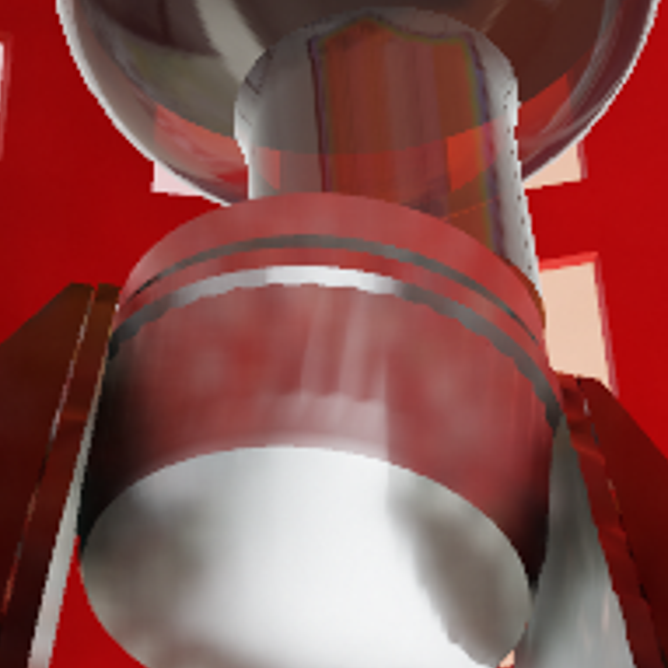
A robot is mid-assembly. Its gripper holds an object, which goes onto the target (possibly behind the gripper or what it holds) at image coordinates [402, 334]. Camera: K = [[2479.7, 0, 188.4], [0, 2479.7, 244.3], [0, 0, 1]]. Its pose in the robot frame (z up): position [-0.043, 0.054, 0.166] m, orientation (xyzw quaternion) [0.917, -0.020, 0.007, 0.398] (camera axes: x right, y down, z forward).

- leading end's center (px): (329, 343)
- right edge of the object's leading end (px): (549, 343)
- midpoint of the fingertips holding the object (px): (322, 374)
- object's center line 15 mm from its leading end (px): (304, 590)
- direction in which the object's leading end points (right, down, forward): [0.11, -0.71, 0.70]
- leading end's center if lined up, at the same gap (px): (406, 370)
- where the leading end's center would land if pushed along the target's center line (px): (325, 306)
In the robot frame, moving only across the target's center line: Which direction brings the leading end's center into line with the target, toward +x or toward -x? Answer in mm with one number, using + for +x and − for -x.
+3.9
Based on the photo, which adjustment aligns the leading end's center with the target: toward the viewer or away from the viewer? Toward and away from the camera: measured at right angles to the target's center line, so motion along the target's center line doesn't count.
away
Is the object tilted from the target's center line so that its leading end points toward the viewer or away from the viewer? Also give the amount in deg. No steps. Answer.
away, 2°
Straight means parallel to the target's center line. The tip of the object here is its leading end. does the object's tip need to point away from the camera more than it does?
no
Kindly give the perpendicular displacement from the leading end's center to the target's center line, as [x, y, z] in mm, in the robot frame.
[3.9, -2.3, 0.0]
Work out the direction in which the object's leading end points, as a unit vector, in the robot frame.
[0.14, -0.03, -0.99]
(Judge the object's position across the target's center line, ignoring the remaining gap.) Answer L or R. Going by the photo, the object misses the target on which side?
L
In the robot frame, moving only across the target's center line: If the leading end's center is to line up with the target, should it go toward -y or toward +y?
-y
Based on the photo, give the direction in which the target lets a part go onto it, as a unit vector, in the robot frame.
[0.00, 0.00, -1.00]
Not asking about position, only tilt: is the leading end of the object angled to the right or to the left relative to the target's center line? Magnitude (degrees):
right, 8°
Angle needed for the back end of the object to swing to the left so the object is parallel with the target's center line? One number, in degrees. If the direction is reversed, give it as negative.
-8
